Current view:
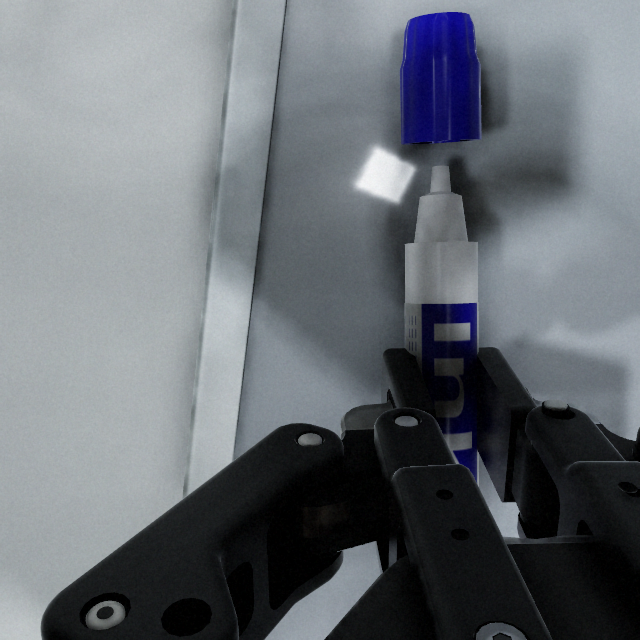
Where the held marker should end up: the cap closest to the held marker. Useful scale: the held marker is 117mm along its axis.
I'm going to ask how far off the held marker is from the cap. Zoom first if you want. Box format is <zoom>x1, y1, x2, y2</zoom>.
<zoom>340, 100, 560, 320</zoom>
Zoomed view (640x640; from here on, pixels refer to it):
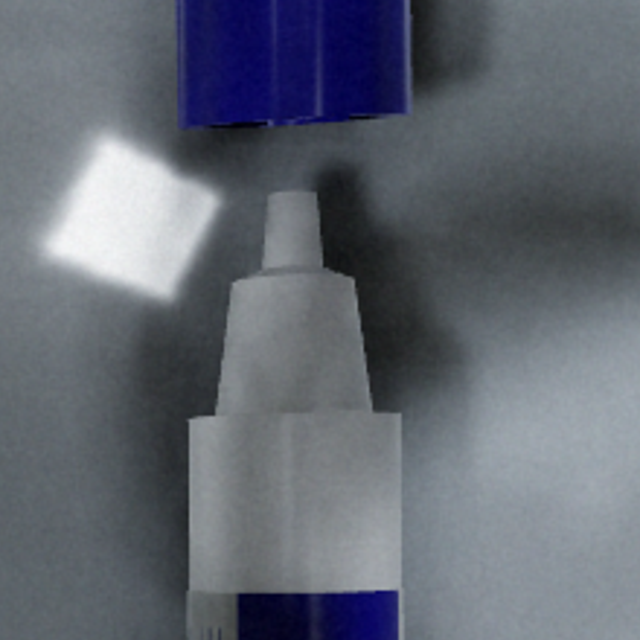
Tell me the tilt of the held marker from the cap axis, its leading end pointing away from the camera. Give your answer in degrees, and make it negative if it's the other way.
9
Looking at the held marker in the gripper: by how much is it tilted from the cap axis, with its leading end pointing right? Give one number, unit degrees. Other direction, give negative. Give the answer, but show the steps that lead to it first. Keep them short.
Leading end at [292, 194]
30 mm back along its center line: [293, 555]
If it were straight, that would be at [297, 550]
The difference has a component of 4.4 px left
At about 11.92 px/mm, that's 4.4 / 11.92 = 0.4 mm
Its rear end leans asin(0.4 / 30) = 1° that way, so its leading end points right
=> 1
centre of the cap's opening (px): [293, 121]
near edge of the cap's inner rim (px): [293, 118]
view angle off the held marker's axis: 81°
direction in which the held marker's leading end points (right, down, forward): [-0.01, -1.00, -0.06]
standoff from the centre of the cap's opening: 5.7 mm
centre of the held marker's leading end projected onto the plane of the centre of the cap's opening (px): [291, 123]
